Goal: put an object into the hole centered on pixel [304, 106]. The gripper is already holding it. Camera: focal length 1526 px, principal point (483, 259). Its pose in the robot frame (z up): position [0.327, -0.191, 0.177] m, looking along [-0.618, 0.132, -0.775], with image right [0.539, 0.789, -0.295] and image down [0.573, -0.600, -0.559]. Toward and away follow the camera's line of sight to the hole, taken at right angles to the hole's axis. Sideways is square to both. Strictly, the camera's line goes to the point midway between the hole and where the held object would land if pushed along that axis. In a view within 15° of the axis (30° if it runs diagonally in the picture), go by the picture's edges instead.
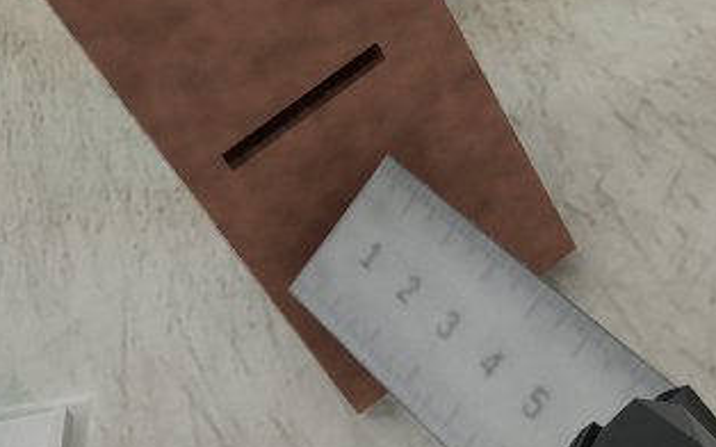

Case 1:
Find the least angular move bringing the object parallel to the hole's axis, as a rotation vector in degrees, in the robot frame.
[1, -6, -4]

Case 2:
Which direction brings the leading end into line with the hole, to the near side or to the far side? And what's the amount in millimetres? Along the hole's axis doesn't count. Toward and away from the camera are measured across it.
Near side, 16.7 mm

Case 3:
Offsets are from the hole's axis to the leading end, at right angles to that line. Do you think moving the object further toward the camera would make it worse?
No

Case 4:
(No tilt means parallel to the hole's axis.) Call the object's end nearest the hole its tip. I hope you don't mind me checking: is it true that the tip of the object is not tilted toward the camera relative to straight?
No

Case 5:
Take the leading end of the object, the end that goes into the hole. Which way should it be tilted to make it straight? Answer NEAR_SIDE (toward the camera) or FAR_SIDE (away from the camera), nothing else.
FAR_SIDE
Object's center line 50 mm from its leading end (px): (538, 403)
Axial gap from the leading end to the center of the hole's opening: 3.2 mm
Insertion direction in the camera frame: [-0.47, -0.45, 0.76]
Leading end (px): (339, 223)

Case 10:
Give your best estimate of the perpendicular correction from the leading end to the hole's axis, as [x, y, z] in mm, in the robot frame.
[-3.5, 5.5, 17.4]
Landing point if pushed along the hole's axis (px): (330, 214)

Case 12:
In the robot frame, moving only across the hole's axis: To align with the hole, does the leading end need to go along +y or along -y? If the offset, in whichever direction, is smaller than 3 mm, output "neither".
+y
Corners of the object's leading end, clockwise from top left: (387, 154), (391, 157), (291, 291), (287, 289)

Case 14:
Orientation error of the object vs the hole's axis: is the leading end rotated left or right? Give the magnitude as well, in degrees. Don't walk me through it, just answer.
Left, 3°
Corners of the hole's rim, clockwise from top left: (221, 155), (376, 42), (386, 59), (232, 171)
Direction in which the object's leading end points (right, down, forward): [-0.57, -0.47, 0.67]

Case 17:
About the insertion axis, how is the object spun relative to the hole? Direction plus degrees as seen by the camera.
CCW 19°

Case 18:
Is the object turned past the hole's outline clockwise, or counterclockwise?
counterclockwise
